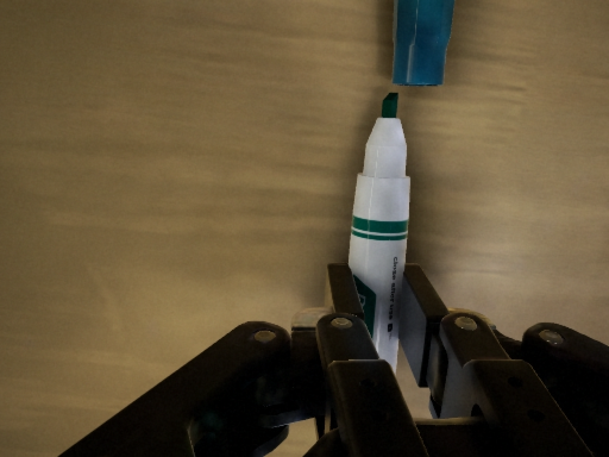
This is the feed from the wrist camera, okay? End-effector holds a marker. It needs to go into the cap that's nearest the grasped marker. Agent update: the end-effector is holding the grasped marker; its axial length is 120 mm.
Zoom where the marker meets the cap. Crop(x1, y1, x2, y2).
crop(320, 10, 490, 180)
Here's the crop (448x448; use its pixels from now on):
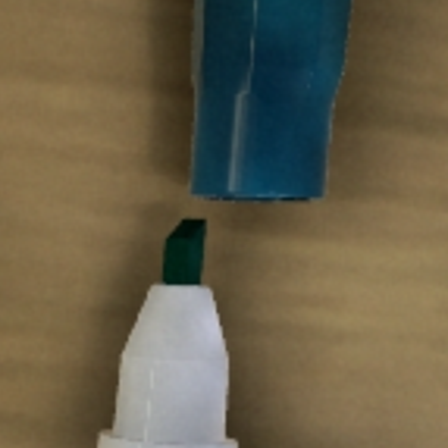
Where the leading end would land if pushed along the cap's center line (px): (191, 197)
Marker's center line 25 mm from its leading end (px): (171, 440)
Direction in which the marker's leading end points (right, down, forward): [0.05, -0.98, -0.20]
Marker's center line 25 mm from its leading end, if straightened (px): (174, 440)
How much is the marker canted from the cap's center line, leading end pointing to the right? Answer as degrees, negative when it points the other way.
0.9
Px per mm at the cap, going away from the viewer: 0.5
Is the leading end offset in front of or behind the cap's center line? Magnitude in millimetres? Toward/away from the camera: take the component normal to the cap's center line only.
Hard to tell from this view: probably between 4.0 mm in front and 24.0 mm behind. I'd look again from closer, or from another side.
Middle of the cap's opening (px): (256, 198)
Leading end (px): (190, 217)
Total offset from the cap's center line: 7.2 mm
